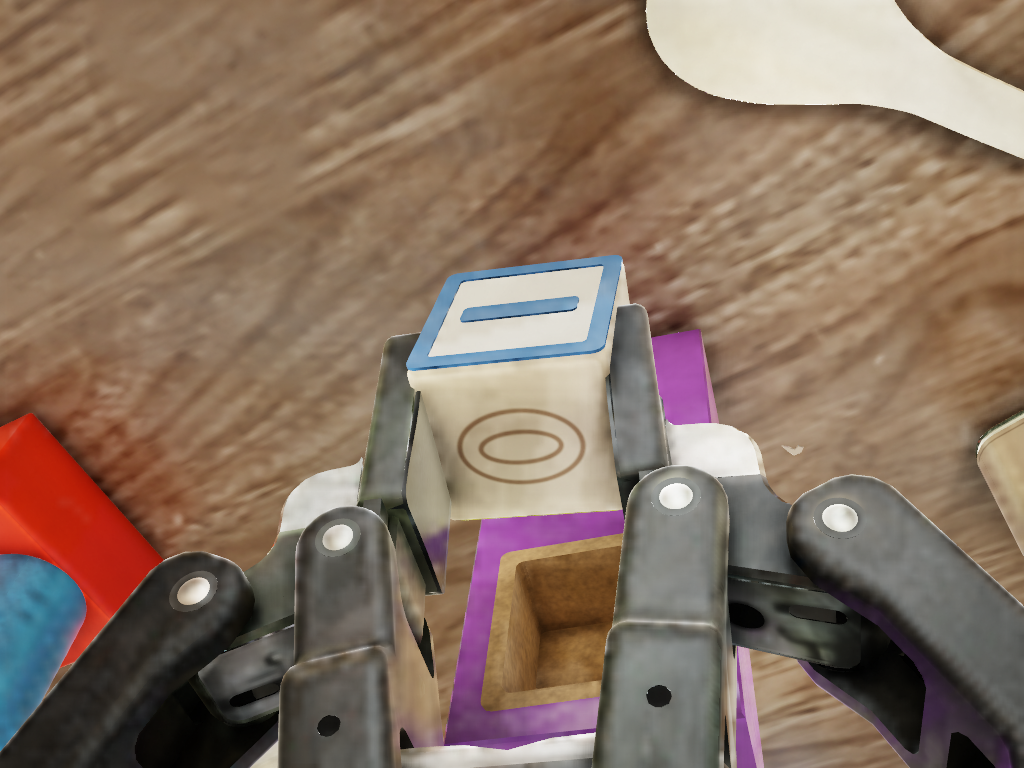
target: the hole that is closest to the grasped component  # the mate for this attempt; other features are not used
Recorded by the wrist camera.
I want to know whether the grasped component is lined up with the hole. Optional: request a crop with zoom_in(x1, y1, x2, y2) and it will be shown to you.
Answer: zoom_in(250, 168, 850, 768)
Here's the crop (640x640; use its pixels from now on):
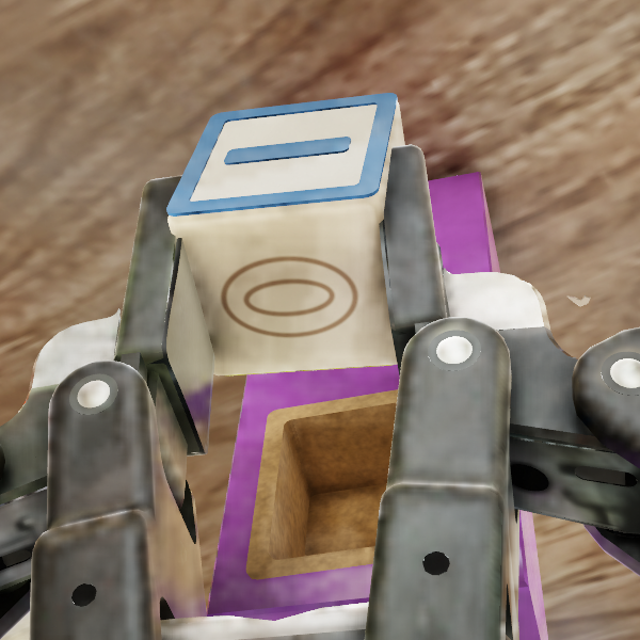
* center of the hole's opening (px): (368, 472)
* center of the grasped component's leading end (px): (321, 315)
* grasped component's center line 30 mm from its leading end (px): (284, 149)
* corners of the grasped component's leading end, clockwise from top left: (251, 266), (421, 254), (405, 374), (211, 382)
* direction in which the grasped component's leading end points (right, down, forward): [0.20, 0.84, 0.51]
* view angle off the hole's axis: 47°
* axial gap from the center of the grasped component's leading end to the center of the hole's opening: 24 mm
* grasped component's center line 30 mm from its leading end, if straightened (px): (272, 152)
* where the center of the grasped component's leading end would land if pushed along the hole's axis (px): (355, 427)

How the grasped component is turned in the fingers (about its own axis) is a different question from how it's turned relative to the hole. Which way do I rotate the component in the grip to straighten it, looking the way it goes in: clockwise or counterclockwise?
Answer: counterclockwise

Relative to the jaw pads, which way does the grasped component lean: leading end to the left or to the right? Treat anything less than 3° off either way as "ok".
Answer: ok

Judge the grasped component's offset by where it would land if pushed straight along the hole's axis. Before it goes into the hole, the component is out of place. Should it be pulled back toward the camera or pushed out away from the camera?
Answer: Pulled back

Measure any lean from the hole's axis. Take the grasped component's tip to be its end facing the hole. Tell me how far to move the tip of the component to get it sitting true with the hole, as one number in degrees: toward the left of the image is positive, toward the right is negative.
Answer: -3°

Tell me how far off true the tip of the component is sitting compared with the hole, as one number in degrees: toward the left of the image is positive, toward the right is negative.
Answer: 3°

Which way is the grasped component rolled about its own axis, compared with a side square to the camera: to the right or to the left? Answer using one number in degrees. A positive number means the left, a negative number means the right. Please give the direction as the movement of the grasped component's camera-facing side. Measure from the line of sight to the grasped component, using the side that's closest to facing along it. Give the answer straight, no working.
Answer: 16

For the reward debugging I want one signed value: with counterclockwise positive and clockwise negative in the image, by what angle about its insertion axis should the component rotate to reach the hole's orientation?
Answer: 5°

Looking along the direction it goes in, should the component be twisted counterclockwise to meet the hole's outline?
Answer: Yes.
